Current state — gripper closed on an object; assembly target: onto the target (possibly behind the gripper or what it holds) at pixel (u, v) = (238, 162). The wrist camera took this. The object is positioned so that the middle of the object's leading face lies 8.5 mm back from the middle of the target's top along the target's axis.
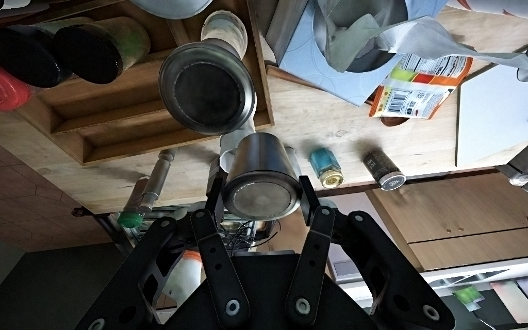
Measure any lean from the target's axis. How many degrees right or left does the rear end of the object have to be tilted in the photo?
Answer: 4° right.
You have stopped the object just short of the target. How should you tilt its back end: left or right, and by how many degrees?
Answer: Right, 4°
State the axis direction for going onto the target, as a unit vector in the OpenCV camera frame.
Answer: [-0.09, -0.70, 0.71]
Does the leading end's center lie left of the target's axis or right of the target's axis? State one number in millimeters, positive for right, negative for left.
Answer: 24.0
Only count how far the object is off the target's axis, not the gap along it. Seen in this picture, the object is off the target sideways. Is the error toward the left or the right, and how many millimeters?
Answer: Toward the right, 24.0 mm
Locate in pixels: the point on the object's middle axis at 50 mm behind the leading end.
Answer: (261, 190)
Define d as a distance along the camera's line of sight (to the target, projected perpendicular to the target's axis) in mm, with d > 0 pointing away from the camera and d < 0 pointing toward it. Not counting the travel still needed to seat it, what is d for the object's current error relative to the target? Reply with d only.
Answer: -21.1
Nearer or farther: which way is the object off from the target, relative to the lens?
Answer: Nearer
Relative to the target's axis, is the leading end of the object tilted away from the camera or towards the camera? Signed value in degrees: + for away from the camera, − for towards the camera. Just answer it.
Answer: 1
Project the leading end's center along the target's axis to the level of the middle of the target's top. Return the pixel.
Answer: (260, 146)
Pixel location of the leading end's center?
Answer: (260, 152)
